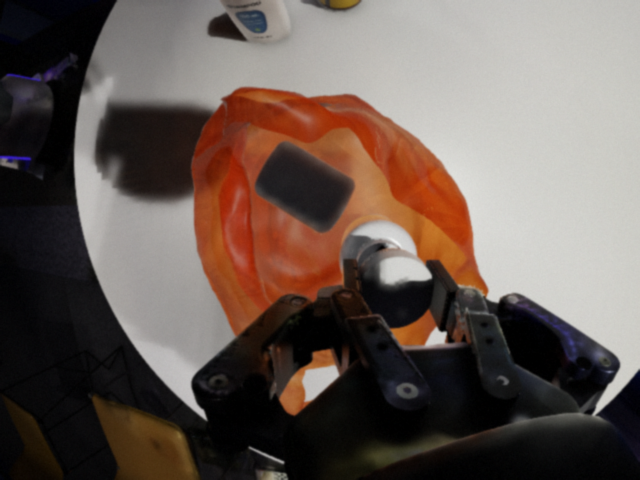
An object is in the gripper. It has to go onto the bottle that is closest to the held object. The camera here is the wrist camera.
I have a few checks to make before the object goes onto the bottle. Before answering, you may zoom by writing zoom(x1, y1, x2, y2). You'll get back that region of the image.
zoom(330, 210, 470, 350)
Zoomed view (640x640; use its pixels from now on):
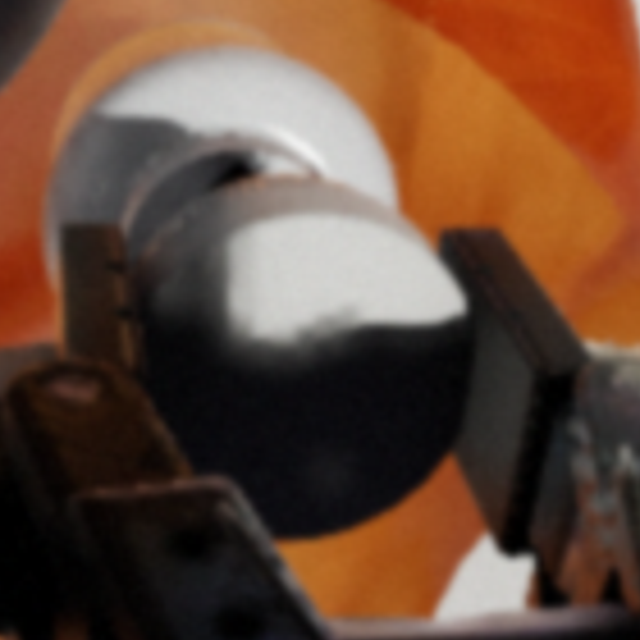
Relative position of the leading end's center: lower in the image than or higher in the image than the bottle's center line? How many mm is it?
0.8 mm higher
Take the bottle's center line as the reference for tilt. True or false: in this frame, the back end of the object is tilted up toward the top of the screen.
False
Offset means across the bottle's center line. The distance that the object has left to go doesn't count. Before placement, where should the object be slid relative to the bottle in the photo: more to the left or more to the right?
It should be slid more to the left.
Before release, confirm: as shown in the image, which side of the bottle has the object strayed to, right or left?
Right
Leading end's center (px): (277, 322)
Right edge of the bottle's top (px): (352, 265)
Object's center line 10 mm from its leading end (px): (291, 360)
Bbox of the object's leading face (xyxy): [122, 174, 427, 458]
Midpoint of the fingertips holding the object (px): (273, 301)
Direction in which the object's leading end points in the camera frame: [0.04, -0.30, 0.95]
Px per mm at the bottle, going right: 7.2
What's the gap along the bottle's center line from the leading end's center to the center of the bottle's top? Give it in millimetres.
Can't tell exactly from nearly end-on: about 19 to 40 mm. A look from the side would help.
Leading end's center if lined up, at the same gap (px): (263, 329)
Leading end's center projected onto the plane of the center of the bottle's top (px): (248, 259)
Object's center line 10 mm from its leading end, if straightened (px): (287, 347)
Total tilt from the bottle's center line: 9.5 deg
